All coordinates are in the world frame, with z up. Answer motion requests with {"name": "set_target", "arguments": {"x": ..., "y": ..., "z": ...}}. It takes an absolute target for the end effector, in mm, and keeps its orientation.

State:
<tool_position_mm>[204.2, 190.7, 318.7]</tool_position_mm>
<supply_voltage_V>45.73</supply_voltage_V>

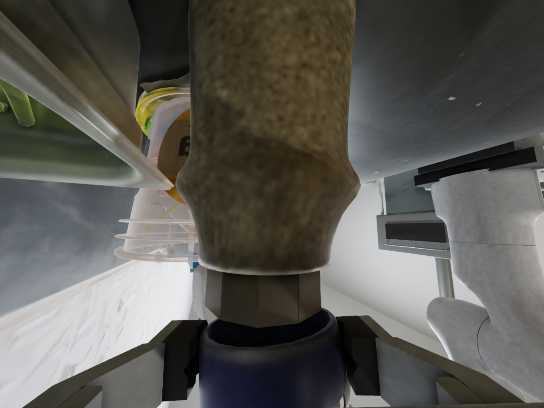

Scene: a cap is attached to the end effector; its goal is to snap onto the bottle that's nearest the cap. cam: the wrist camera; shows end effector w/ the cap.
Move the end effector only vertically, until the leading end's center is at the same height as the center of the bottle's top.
{"name": "set_target", "arguments": {"x": 204.2, "y": 190.7, "z": 308.7}}
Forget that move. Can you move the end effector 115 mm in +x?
{"name": "set_target", "arguments": {"x": 319.2, "y": 190.7, "z": 318.7}}
